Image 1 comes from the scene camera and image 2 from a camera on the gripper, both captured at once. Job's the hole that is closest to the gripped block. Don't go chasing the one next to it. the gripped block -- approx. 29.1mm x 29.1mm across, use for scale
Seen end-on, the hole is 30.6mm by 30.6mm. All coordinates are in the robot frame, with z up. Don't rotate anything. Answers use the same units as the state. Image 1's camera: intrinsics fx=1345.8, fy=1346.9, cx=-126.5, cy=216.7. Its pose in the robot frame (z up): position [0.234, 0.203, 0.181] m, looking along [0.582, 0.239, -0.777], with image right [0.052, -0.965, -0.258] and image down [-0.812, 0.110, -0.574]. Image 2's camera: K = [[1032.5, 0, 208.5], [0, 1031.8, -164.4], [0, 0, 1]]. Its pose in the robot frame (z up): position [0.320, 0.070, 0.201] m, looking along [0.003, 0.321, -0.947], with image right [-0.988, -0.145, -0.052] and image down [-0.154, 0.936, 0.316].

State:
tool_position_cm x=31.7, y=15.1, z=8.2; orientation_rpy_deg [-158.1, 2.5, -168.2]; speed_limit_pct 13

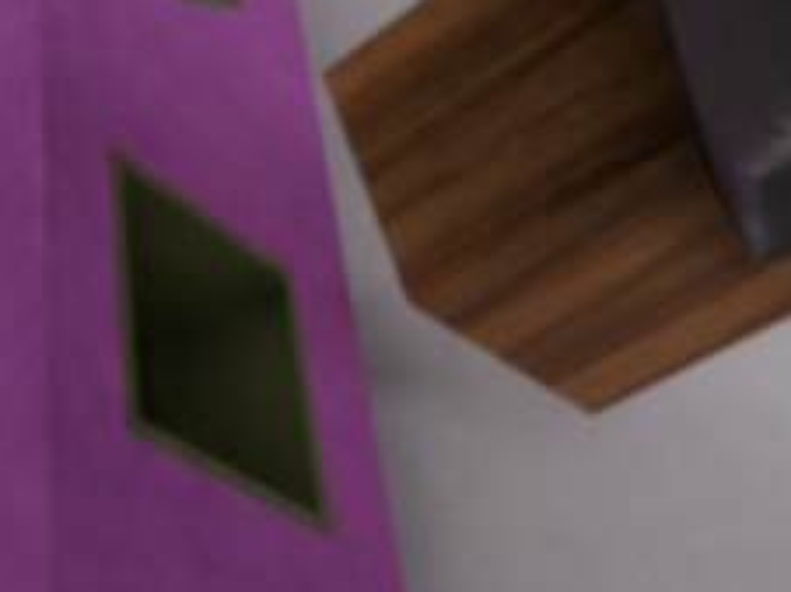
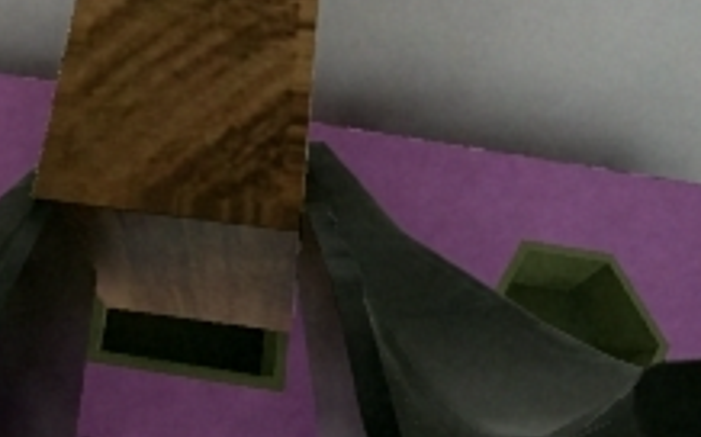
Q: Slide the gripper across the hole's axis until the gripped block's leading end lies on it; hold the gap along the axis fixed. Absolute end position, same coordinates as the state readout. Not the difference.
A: x=31.7, y=15.1, z=8.2
